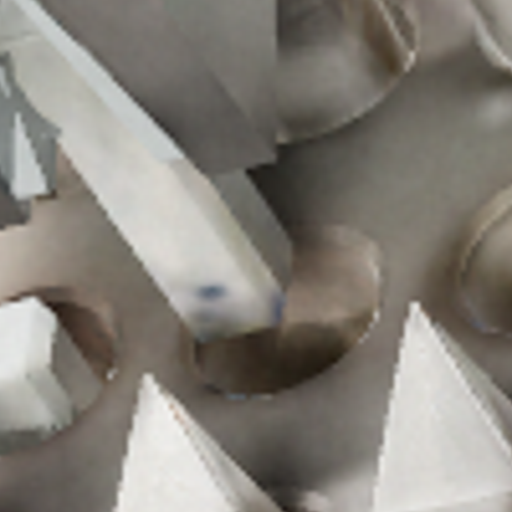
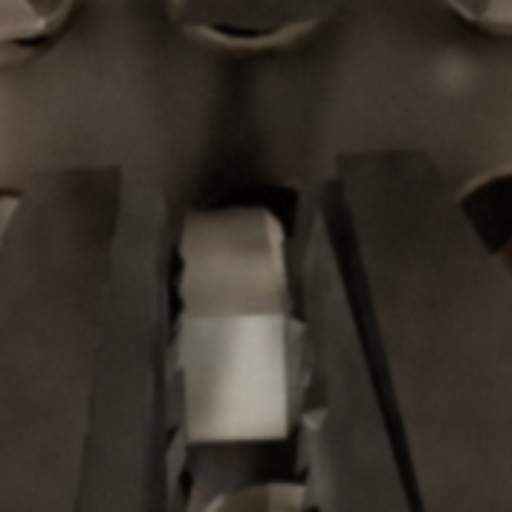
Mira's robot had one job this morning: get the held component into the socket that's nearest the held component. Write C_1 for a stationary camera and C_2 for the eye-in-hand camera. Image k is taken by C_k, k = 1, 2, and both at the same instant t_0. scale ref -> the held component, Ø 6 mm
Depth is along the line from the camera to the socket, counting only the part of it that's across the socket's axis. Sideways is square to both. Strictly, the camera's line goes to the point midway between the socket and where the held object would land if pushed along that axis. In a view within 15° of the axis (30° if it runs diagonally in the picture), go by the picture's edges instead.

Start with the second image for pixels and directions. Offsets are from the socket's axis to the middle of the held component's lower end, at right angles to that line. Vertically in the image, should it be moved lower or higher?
Lower

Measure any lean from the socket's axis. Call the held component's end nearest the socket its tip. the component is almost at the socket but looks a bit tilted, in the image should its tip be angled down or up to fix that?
its tip should be angled down.

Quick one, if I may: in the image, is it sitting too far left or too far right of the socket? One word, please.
left
